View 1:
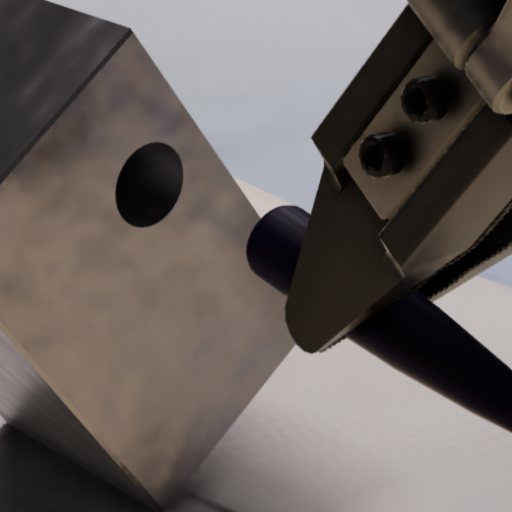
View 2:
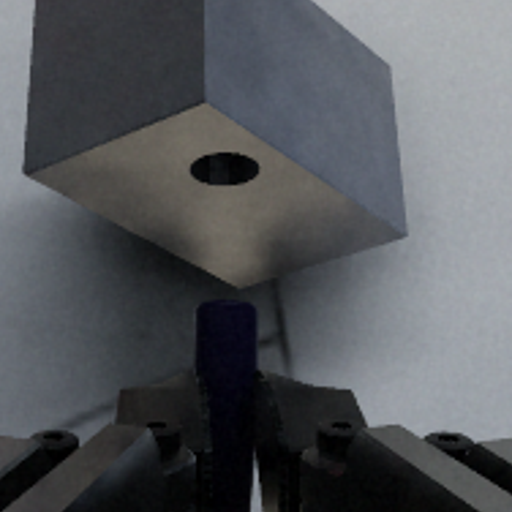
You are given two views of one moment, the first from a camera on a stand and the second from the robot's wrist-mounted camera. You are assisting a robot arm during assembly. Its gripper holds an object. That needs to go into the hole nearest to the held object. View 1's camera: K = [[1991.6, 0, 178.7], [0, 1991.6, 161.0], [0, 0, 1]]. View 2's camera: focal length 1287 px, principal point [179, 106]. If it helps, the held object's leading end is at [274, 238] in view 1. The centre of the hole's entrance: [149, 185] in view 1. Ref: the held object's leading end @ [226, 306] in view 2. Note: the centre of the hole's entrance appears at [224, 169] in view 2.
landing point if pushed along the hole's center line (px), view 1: [148, 186]
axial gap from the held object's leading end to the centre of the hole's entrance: 27.1 mm
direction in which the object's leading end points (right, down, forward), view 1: [-0.61, -0.43, 0.66]
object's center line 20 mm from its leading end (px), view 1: [372, 307]
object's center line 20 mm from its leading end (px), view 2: [225, 423]
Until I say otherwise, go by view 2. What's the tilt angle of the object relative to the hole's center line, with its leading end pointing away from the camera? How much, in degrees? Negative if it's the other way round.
-10
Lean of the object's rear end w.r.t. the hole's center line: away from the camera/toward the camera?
away
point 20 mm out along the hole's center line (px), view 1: [240, 222]
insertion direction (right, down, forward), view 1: [-0.65, -0.26, 0.72]
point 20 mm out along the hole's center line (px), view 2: [226, 268]
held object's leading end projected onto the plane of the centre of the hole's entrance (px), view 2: [223, 170]
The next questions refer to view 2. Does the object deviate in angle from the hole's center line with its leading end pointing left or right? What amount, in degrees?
2 deg right
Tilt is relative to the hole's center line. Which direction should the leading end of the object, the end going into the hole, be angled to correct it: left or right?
left
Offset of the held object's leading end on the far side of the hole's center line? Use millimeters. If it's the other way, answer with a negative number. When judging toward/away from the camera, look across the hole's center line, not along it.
0.1
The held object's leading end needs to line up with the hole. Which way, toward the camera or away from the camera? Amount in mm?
0.1 mm toward
